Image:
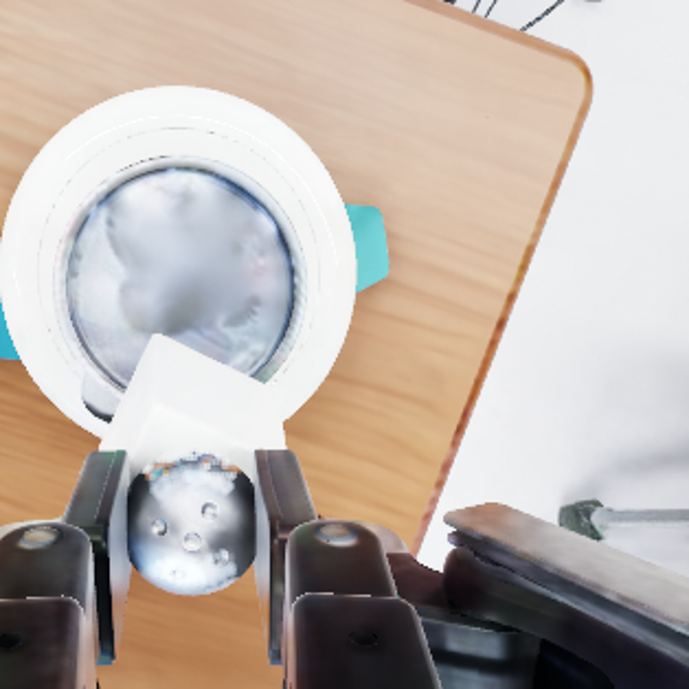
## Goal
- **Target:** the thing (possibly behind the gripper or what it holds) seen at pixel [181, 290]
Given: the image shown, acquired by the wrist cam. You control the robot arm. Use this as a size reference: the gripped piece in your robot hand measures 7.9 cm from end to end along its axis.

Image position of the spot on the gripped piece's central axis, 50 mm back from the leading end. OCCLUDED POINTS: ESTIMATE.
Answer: (189, 489)
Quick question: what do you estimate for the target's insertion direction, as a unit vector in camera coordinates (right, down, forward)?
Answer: [-0.04, -0.22, 0.97]
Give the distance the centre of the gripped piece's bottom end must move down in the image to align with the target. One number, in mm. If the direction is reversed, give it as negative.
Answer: -32.8
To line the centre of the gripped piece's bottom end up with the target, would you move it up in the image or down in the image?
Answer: up
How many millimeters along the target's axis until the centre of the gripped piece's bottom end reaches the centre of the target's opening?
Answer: Can't tell exactly from nearly end-on: roughly 0 to 14 mm. A look from the side would settle it.
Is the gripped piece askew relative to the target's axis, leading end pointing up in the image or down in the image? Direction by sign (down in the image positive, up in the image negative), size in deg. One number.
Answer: -7
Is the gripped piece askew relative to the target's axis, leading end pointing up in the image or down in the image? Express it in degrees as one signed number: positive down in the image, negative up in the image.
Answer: -7
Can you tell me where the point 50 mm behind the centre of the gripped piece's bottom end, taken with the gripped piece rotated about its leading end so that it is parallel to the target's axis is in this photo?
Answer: (194, 461)
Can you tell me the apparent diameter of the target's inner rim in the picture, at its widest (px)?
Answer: 234 px
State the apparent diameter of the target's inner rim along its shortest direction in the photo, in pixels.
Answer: 227 px
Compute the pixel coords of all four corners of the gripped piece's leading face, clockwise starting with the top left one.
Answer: (153, 329), (279, 390), (218, 504), (97, 450)
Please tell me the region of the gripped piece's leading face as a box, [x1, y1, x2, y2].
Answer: [97, 329, 279, 504]
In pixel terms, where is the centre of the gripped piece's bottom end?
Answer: (187, 420)
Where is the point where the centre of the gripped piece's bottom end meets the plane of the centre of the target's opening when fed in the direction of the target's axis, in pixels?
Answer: (187, 419)
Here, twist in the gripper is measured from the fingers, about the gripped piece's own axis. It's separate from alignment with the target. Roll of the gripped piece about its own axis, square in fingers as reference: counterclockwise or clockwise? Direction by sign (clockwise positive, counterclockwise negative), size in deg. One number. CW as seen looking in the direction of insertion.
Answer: 26
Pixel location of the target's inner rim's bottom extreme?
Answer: (181, 404)
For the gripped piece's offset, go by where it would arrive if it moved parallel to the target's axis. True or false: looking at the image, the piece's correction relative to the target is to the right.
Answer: False
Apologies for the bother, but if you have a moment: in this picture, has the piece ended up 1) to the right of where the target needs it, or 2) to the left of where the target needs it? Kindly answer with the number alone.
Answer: 1
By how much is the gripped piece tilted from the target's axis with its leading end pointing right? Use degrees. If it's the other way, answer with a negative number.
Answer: 1
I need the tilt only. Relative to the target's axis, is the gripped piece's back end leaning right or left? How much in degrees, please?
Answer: left, 1 degree
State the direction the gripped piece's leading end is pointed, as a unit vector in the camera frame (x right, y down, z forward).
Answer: [-0.02, -0.33, 0.94]
